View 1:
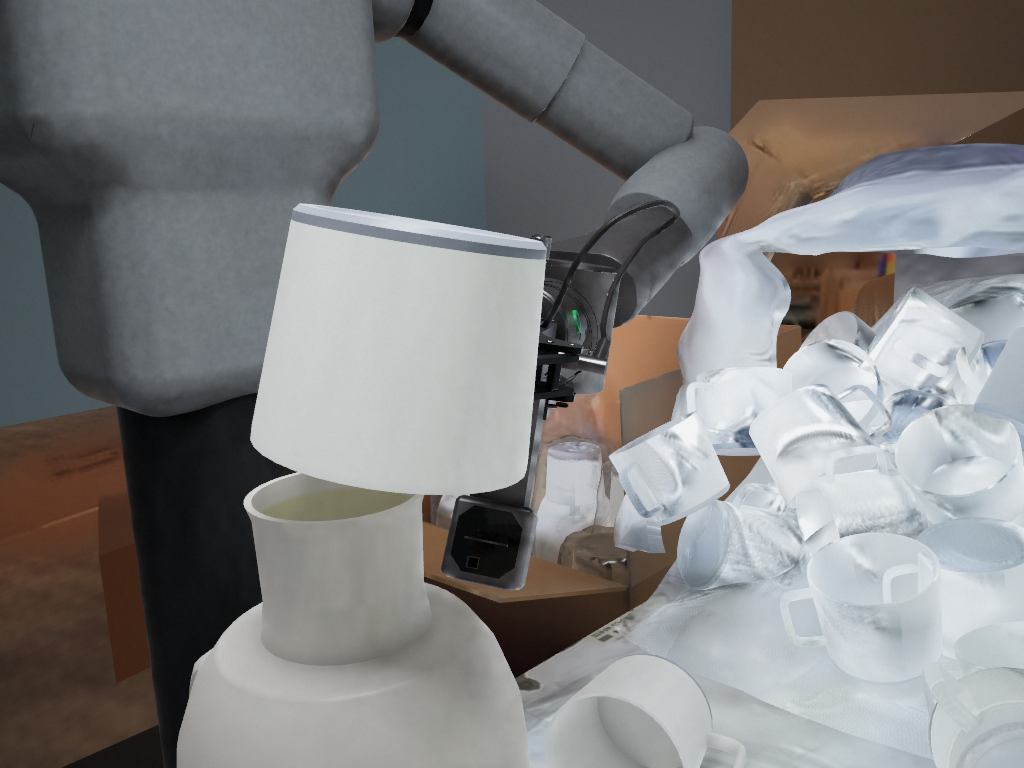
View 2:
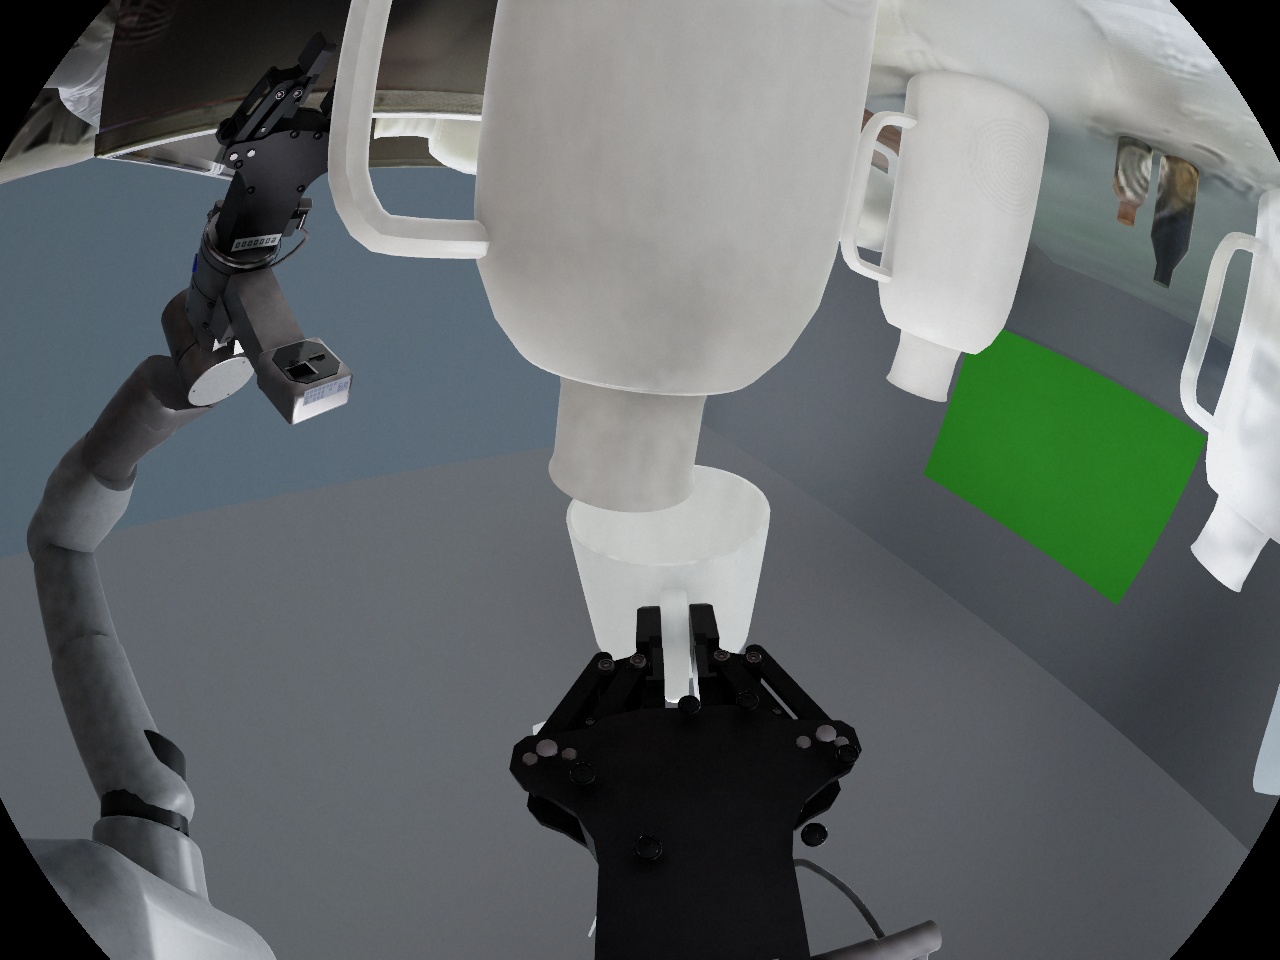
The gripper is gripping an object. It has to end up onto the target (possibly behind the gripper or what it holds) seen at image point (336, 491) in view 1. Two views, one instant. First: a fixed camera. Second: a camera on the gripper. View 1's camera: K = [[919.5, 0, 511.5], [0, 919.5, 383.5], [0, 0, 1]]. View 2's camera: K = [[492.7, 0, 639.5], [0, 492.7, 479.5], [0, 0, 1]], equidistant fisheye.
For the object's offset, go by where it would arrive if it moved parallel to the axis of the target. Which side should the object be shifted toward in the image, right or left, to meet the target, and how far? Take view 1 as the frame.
Left, 19.4 mm
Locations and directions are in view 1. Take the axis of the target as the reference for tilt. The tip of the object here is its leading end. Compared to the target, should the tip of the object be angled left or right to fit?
Right.
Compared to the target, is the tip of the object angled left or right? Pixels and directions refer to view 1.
Left.
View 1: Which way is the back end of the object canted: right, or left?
It's canted right.
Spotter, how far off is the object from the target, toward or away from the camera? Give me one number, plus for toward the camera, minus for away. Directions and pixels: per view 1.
+11.5 mm
